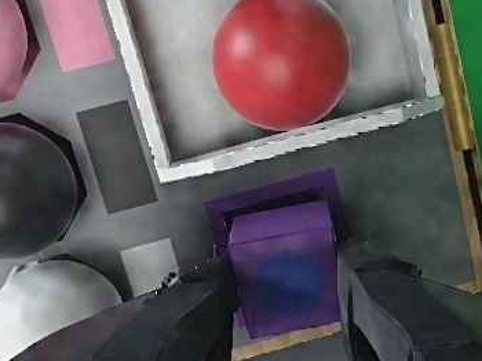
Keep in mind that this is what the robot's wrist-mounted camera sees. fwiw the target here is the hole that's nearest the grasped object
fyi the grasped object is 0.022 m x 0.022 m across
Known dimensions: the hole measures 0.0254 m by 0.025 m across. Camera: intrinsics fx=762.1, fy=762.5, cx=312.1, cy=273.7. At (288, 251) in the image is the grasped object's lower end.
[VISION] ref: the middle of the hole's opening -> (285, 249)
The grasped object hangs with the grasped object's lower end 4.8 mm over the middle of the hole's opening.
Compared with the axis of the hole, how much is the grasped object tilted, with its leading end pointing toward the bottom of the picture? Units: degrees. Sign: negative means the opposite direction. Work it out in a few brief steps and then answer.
Leading end at (288, 251)
20 mm back along its center line: (289, 281)
If it were straight, that would be at (298, 268)
The difference has a component of 13.0 px toward the bottom of the picture
At about 4.64 px/mm, that's 13.0 / 4.64 = 2.8 mm
Its back end leans asin(2.8 / 20) = 8° that way, so its leading end points toward the top of the picture
Answer: -8
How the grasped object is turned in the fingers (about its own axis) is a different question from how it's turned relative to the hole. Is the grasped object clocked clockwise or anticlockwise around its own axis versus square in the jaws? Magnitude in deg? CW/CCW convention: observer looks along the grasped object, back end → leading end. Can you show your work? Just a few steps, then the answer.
Across its leading end, its midline runs from (242, 260) to (334, 243)
Square in the fingers, that would run from (241, 254) to (334, 249)
So it's rolled about 8° anticlockwise
Answer: Anticlockwise, 8 degrees
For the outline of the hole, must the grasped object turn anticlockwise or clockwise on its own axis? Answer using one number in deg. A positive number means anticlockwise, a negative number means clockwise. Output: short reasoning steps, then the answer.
Across its leading end, its midline runs from (242, 260) to (334, 243)
Matched to the hole, that would run from (243, 262) to (333, 241)
So it's rolled about 2° clockwise
Answer: 2
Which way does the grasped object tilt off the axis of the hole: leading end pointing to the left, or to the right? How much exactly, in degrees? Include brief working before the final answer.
Leading end at (288, 251)
20 mm back along its center line: (289, 281)
If it were straight, that would be at (298, 268)
The difference has a component of 8.7 px to the left
At about 4.71 px/mm, that's 8.7 / 4.71 = 1.8 mm
Its back end leans asin(1.8 / 20) = 5° that way, so its leading end points to the right
Answer: Right, 5 degrees
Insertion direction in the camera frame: [-0.14, -0.20, 0.97]
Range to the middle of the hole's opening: 18.5 cm
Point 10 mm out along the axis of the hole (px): (290, 256)
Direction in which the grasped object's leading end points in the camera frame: [-0.04, -0.34, 0.94]
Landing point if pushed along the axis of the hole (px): (286, 248)
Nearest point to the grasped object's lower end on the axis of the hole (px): (287, 252)
